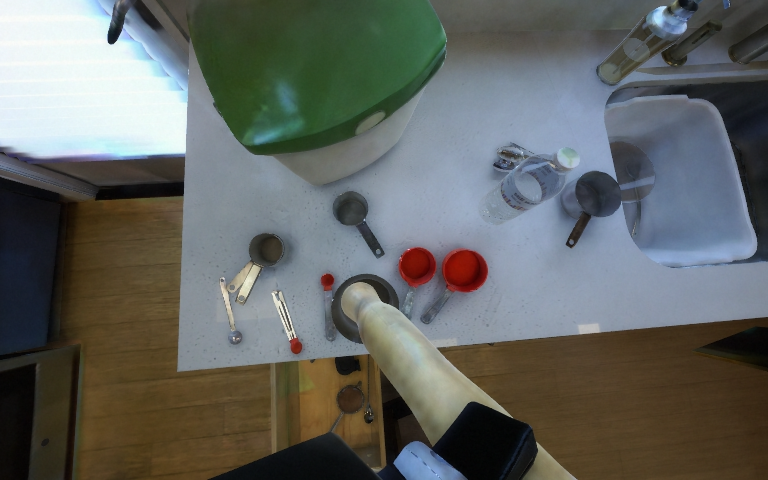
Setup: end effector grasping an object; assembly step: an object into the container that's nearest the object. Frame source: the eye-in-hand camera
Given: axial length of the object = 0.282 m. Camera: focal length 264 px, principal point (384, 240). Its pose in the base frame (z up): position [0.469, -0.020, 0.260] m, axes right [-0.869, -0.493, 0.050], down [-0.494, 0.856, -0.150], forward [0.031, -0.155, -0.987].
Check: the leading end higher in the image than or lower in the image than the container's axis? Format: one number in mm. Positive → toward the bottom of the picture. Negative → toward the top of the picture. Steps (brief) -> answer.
Leading end at (359, 300), container at (365, 308)
Gap along the axis ≈ 9.3 mm
Pushed straight in, it lands at (359, 299)
Its miss has a component of 8.4 px toward the top of the picture
Scale that way ≈ 0.88 px/mm
Offset = 8.4 / 0.88 = 9.5 mm
Answer: -9.5
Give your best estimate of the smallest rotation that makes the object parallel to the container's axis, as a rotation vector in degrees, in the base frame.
[1, 17, 0]
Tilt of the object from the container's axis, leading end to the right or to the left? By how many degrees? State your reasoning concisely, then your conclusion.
Leading end at (359, 300)
50 mm back along its center line: (369, 313)
If it were straight, that would be at (357, 304)
The difference has a component of 12.9 px to the right
At about 1.05 px/mm, that's 12.9 / 1.05 = 12.3 mm
Its tail end leans asin(12.3 / 50) = 14° that way, so its leading end points to the left
Answer: Left, 14°
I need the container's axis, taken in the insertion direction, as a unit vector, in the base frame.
[0.00, 0.00, -1.00]
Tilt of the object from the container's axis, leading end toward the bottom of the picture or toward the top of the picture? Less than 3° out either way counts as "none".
Up
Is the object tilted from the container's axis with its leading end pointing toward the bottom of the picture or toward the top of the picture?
Up
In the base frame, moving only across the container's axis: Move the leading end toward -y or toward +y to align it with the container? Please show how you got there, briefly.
Move to the right ≈ 7.1 mm, along [-0.87, -0.49, 0.00]
Move toward the bottom of the picture ≈ 9.6 mm, along [-0.49, 0.87, 0.00]
y: 7.1 × -0.49 + 9.6 × 0.87 = 4.9 mm
Answer: +y
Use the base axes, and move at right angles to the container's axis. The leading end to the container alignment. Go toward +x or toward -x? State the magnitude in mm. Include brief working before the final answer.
Move to the right ≈ 7.1 mm, along [-0.87, -0.49, 0.00]
Move toward the bottom of the picture ≈ 9.6 mm, along [-0.49, 0.87, 0.00]
x: 7.1 × -0.87 + 9.6 × -0.49 = -10.9 mm
Answer: -x, 10.9 mm
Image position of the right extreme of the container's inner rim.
(399, 308)
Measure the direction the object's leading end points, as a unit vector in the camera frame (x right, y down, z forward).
[-0.29, -0.02, 0.96]
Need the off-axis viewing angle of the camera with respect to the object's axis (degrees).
18°
